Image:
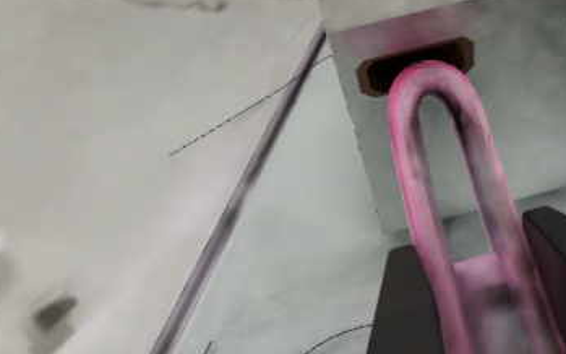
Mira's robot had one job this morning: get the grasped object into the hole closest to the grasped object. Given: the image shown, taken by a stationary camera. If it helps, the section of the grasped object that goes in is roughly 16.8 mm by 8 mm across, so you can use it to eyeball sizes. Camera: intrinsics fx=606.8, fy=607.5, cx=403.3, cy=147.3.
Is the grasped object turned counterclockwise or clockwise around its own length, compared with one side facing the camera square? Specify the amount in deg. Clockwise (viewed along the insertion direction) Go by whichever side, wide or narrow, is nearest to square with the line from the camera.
Clockwise, 8°
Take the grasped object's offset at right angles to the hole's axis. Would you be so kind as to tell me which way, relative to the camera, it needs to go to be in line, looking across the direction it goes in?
Away from the camera
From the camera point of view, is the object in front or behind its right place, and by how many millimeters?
In front, 1.7 mm
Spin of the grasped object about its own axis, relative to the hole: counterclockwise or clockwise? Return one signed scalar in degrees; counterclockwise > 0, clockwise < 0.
-1
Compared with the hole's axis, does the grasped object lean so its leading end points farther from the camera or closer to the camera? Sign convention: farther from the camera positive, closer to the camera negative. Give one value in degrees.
-19
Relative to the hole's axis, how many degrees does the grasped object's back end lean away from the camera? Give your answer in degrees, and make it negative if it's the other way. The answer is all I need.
19
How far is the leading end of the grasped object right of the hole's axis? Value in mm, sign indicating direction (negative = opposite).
0.6
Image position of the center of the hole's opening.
[416, 68]
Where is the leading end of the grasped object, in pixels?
[419, 66]
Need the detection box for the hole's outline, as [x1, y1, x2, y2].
[366, 42, 464, 92]
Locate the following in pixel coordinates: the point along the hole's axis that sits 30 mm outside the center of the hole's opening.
[465, 214]
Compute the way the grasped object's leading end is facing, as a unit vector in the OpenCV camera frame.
[-0.25, -0.94, 0.25]
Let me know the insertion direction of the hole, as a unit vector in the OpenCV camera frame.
[-0.23, -0.80, 0.55]
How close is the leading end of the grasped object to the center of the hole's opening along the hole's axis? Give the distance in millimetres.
1.3 mm
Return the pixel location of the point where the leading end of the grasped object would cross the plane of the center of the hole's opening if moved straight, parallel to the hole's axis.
[417, 61]
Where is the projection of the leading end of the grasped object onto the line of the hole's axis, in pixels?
[418, 73]
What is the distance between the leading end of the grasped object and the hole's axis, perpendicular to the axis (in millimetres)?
1.8 mm
